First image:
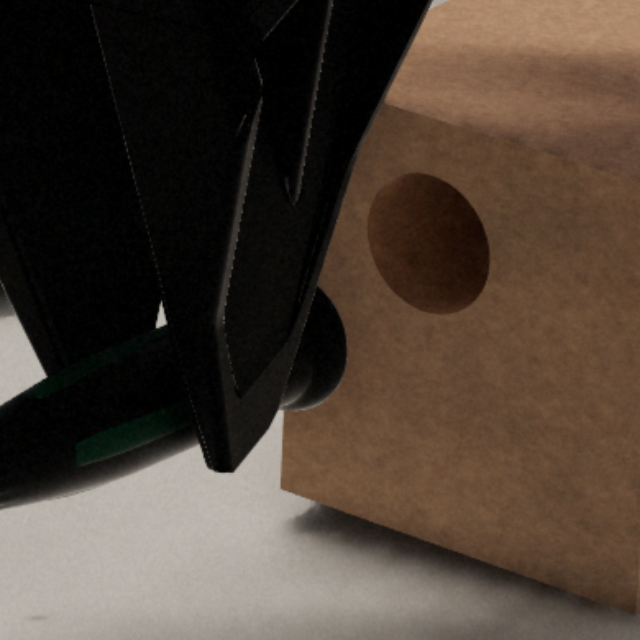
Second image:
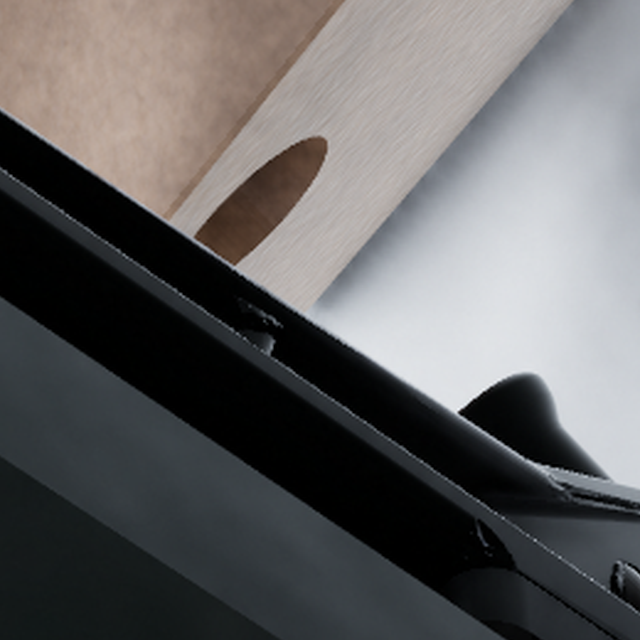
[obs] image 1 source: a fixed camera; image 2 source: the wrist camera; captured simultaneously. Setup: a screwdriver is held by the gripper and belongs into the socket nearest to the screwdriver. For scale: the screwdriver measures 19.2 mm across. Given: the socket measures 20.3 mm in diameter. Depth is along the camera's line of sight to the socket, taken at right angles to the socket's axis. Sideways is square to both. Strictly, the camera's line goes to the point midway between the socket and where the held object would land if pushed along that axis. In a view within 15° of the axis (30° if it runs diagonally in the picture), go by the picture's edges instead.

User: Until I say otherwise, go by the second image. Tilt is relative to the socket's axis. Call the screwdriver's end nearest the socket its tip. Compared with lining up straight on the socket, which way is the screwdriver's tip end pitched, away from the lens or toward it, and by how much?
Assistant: Away from the lens, 4°
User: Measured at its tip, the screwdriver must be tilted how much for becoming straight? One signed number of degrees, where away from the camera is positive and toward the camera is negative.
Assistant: -4°
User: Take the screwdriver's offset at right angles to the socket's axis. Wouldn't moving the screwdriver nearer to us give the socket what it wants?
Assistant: Yes
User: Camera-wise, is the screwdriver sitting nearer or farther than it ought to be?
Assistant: farther
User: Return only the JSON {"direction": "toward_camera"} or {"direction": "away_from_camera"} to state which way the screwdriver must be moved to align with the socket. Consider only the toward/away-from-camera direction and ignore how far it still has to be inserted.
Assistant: {"direction": "toward_camera"}
